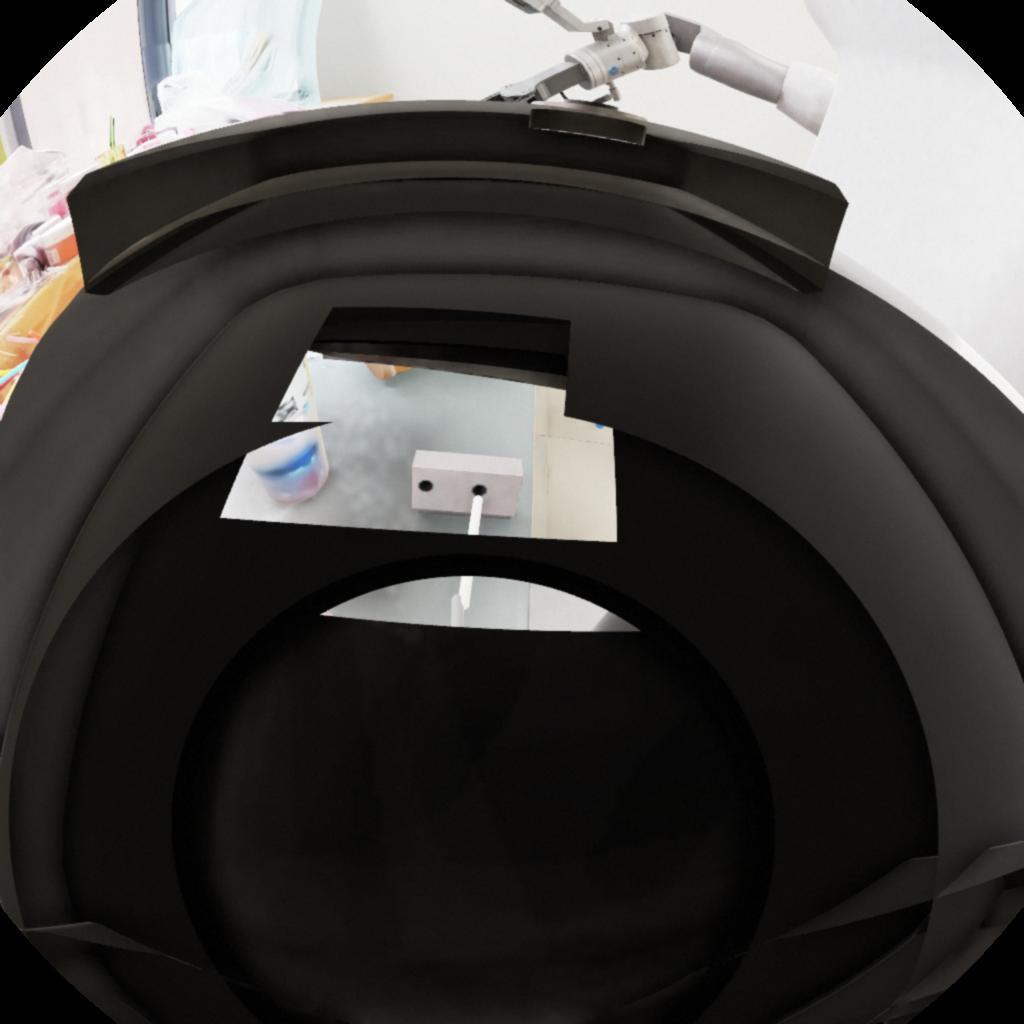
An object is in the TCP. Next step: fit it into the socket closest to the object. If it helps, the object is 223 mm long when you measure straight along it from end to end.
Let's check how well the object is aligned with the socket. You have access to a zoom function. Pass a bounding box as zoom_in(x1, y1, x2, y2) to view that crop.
zoom_in(430, 460, 530, 560)
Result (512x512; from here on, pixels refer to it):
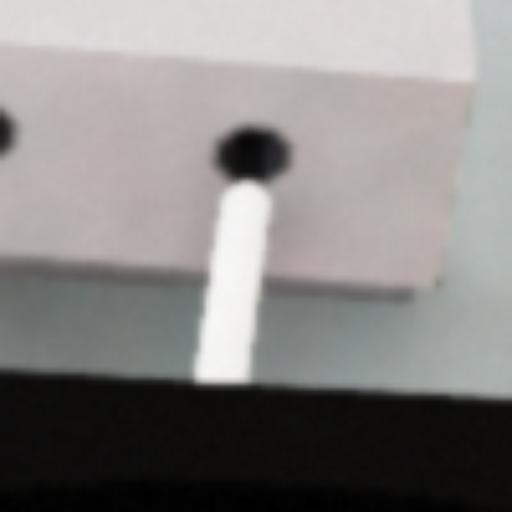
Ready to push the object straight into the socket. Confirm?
Yes. It's lined up and straight, so slide it straight in.
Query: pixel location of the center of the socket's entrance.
(252, 155)
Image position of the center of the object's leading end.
(246, 192)
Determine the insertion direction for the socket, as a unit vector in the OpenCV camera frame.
[-0.04, -0.63, 0.78]
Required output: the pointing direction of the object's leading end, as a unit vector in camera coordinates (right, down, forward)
[-0.03, -0.64, 0.77]
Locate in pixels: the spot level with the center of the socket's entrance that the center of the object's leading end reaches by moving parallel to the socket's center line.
(248, 155)
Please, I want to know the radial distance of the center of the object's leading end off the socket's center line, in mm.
1
